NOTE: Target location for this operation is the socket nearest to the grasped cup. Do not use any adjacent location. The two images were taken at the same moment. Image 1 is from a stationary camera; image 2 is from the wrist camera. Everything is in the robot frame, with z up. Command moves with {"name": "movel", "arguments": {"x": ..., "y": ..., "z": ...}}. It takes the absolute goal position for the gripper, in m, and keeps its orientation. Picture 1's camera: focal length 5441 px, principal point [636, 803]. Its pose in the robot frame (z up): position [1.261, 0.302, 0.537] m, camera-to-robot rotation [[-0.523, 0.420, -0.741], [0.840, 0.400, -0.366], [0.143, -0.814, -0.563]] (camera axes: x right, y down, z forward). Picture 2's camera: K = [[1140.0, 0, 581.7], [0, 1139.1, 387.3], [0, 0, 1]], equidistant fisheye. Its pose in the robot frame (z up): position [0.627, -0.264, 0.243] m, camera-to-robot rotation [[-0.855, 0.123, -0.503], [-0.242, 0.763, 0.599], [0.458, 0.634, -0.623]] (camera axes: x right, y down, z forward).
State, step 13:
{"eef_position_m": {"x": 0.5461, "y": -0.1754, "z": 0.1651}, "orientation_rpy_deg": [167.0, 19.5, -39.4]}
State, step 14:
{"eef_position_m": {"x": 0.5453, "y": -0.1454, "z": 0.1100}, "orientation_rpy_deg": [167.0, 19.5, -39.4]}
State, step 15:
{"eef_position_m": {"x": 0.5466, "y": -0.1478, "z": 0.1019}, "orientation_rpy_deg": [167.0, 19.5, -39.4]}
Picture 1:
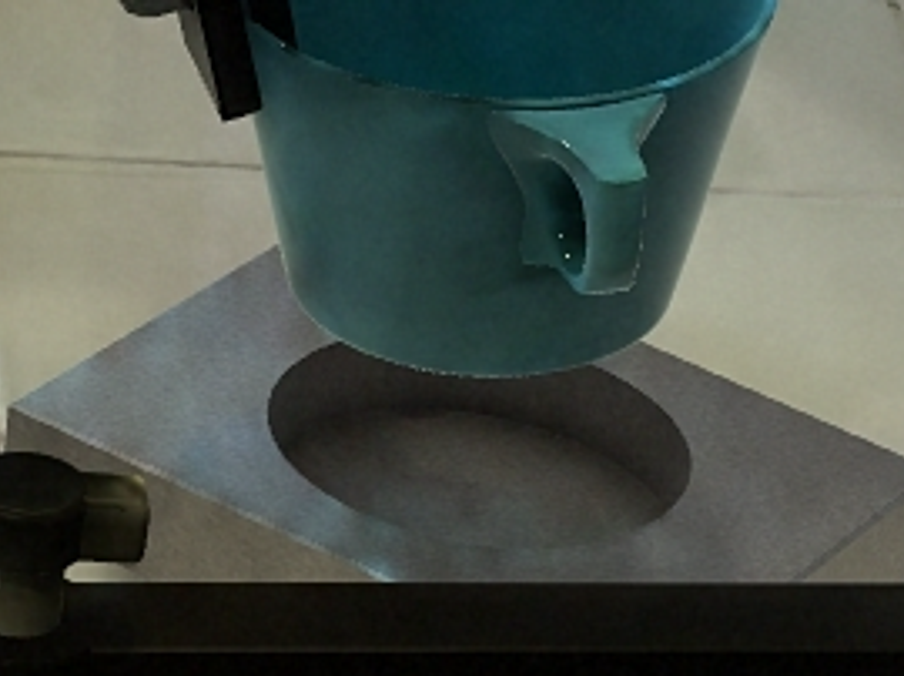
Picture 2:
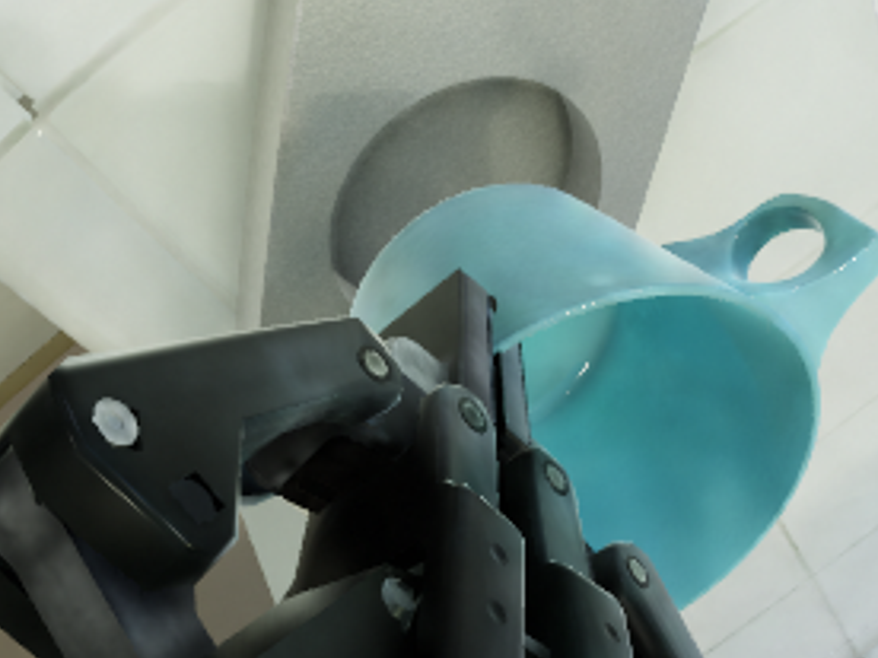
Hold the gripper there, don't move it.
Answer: {"name": "movel", "arguments": {"x": 0.5466, "y": -0.1478, "z": 0.1019}}

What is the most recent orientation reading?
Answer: [167.0, 19.5, -39.4]

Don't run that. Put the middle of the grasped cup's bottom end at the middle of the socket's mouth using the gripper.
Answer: {"name": "movel", "arguments": {"x": 0.5343, "y": -0.1499, "z": 0.0645}}
